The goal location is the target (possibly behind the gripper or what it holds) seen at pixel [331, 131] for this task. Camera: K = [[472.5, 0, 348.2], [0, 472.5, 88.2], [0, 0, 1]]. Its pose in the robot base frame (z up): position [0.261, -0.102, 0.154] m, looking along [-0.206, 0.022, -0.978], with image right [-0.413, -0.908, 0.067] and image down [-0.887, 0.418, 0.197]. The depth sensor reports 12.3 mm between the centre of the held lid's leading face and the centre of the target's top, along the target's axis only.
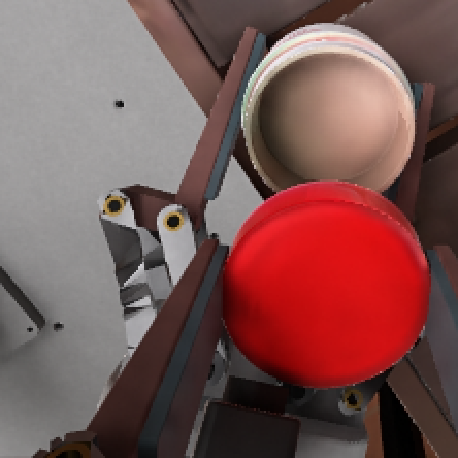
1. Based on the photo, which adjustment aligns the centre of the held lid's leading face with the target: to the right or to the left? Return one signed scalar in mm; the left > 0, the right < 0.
-3.8
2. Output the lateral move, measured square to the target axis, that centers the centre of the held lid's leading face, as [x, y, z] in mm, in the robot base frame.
[33.9, -17.5, 0.0]
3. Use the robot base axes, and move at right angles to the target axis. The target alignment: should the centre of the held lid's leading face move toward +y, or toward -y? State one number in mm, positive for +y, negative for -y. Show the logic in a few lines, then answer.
Move to the right ≈ 3.8 mm, along [-0.37, -0.93, 0.00]
Move further from the camera ≈ -38.0 mm, along [-0.93, 0.37, 0.00]
y: 3.8 × -0.93 + -38.0 × 0.37 = -17.6 mm
Answer: -17.6
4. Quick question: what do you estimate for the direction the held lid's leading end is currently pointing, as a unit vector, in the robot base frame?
[0.01, -0.01, -1.00]
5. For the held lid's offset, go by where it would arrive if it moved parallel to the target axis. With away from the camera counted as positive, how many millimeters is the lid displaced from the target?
38.0 mm
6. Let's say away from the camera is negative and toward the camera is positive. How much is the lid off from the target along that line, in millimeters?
-38.0 mm
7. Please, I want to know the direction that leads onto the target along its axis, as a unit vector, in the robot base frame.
[0.00, 0.00, -1.00]
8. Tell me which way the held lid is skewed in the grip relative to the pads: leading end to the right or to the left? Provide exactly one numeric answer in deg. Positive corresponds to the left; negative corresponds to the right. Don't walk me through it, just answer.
0
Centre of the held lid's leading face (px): (326, 271)
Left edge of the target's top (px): (244, 137)
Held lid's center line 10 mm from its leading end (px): (327, 293)
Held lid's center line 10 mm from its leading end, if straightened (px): (327, 292)
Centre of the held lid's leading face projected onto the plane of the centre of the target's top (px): (325, 248)
